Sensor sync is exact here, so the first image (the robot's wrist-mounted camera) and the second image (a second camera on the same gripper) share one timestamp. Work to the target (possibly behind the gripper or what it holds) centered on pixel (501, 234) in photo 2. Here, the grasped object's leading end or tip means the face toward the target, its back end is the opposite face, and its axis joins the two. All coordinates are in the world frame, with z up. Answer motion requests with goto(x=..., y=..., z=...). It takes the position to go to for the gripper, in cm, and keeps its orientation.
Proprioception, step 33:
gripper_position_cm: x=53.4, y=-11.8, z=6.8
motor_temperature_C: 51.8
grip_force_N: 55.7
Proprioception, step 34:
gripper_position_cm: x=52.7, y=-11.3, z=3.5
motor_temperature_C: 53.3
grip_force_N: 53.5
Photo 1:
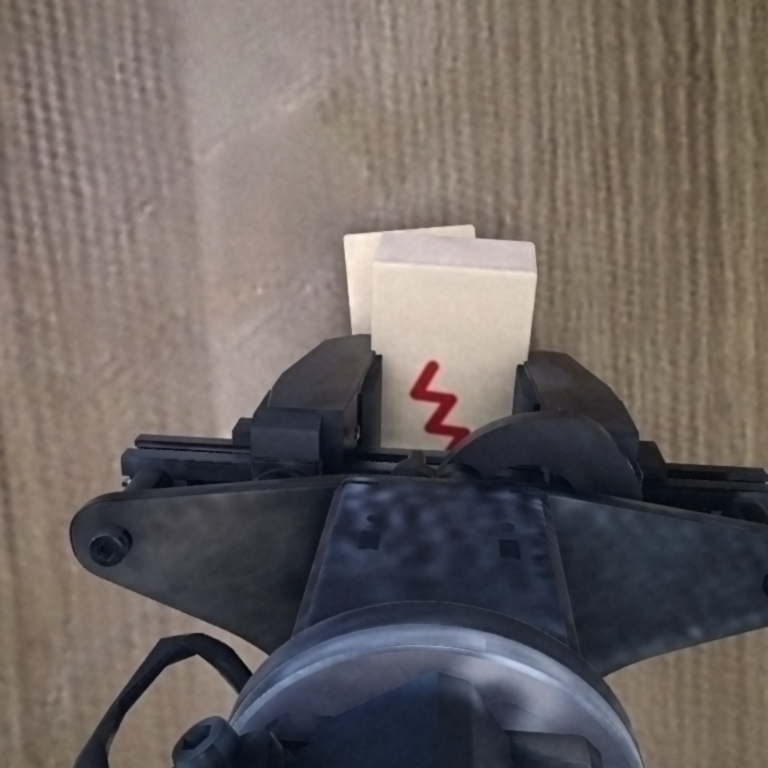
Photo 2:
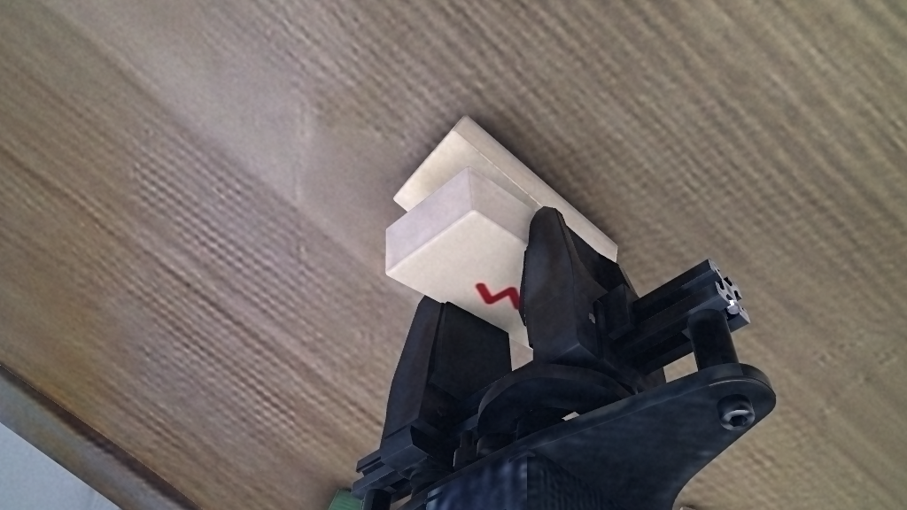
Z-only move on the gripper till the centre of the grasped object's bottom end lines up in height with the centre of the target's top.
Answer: goto(x=52.7, y=-11.3, z=1.9)
